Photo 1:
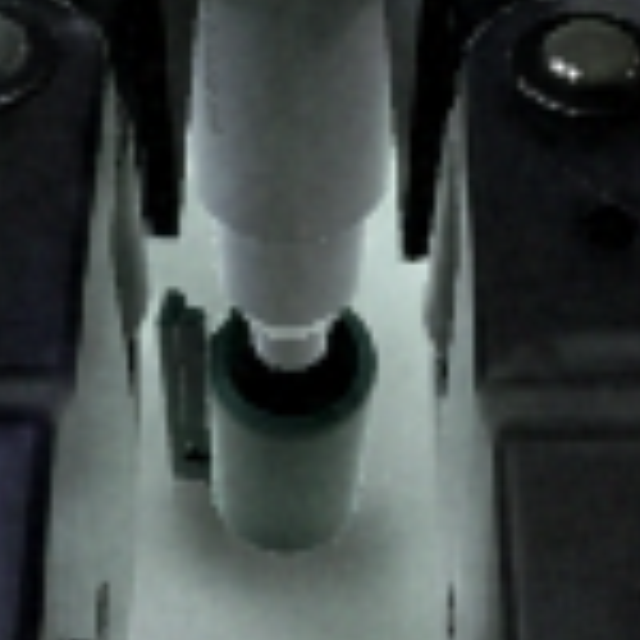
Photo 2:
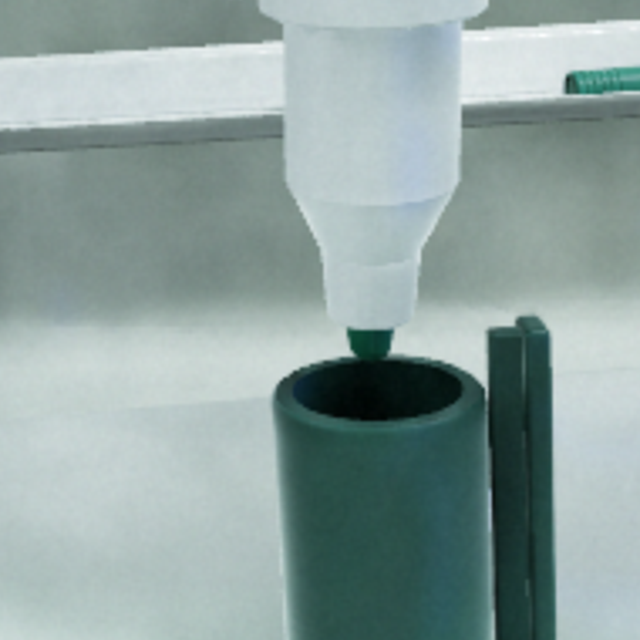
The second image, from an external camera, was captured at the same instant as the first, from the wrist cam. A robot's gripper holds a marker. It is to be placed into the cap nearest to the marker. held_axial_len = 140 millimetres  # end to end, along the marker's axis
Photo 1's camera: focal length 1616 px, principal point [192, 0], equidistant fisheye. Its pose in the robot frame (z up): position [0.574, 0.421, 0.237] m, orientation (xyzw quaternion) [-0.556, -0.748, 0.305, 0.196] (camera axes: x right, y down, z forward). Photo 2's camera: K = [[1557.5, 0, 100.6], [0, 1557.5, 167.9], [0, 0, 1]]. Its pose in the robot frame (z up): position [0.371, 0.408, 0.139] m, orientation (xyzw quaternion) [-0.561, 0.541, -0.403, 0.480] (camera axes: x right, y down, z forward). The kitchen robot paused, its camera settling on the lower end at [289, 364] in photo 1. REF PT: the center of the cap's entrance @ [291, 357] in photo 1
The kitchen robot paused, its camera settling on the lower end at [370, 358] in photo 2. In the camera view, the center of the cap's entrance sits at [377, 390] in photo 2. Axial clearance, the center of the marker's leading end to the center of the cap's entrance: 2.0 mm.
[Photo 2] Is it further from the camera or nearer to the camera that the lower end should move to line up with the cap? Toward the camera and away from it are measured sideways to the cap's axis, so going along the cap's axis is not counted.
nearer
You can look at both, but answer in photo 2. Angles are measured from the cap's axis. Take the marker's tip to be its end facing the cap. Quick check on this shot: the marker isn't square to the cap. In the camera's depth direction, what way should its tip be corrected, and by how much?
Toward the camera, 5.1°
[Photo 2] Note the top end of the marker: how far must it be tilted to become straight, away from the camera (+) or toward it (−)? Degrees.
5.1°
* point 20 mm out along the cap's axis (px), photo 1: [293, 250]
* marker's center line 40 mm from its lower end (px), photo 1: [290, 86]
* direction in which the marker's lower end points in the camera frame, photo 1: [0.04, 0.74, 0.67]
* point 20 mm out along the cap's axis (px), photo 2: [369, 153]
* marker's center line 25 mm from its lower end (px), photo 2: [371, 68]
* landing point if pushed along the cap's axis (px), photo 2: [371, 381]
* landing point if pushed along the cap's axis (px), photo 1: [289, 374]
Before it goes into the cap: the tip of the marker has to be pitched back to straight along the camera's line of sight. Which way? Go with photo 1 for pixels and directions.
Away from the lens
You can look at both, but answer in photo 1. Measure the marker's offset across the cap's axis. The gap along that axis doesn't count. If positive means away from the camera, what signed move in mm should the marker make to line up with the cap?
+2 mm
